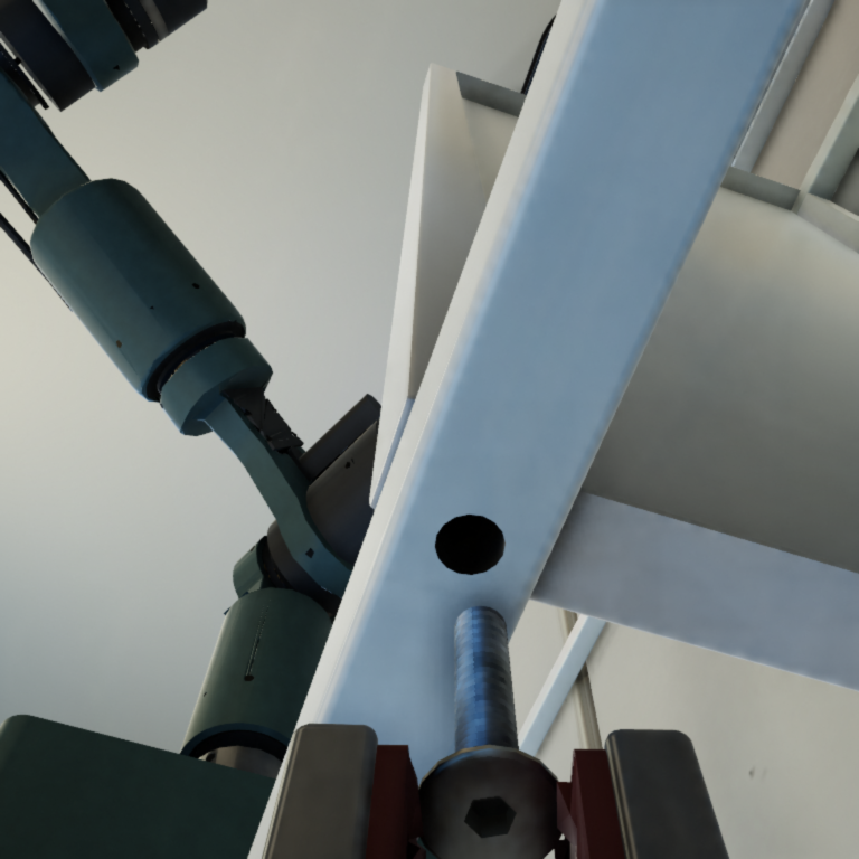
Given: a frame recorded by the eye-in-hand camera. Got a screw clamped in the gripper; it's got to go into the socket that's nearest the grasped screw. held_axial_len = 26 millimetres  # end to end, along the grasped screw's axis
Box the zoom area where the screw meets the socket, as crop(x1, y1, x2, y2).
crop(220, 389, 690, 859)
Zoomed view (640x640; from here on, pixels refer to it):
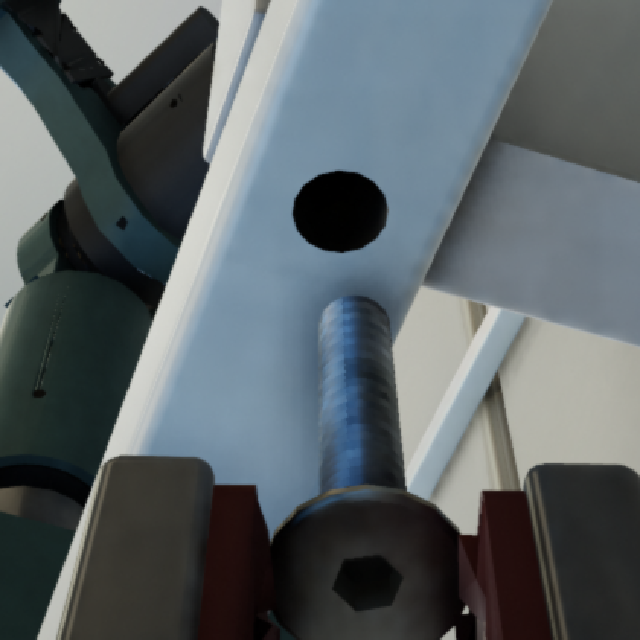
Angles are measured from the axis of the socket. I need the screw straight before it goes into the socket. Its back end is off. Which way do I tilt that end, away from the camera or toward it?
Away from the camera.
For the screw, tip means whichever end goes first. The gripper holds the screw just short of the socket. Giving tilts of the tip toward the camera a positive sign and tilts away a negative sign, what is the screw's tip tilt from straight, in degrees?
-7°
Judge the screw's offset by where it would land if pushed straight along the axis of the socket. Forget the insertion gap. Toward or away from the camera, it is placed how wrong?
Too far away from the camera
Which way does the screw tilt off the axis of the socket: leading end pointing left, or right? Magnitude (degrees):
1° right
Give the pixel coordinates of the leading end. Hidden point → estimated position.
(354, 322)
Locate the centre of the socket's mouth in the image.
(340, 211)
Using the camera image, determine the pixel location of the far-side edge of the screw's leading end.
(356, 354)
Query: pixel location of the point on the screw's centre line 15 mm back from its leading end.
(360, 453)
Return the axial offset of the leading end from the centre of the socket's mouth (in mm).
2.4
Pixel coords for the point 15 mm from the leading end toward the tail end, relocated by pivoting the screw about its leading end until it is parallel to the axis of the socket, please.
(365, 478)
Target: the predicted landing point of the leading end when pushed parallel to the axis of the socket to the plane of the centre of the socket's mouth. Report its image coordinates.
(352, 302)
